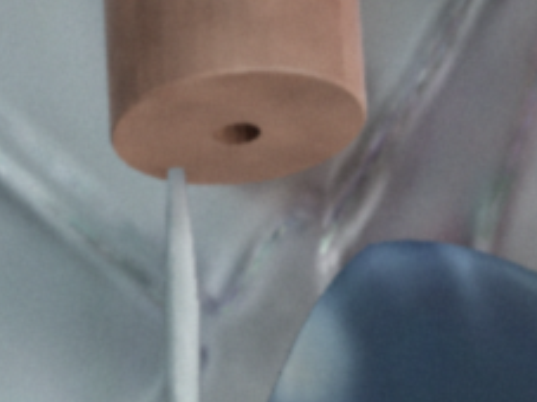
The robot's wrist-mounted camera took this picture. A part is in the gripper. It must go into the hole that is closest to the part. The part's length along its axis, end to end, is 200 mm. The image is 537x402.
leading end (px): [176, 171]
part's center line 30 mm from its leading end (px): [181, 344]
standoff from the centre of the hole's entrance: 0.0031 m
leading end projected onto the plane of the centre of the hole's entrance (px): [175, 153]
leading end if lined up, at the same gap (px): [238, 152]

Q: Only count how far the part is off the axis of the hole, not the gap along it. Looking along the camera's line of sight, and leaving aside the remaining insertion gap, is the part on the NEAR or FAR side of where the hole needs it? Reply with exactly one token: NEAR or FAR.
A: FAR

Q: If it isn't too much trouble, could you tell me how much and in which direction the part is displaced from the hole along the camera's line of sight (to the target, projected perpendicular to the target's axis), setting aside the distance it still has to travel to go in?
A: 5.2 mm away from the camera
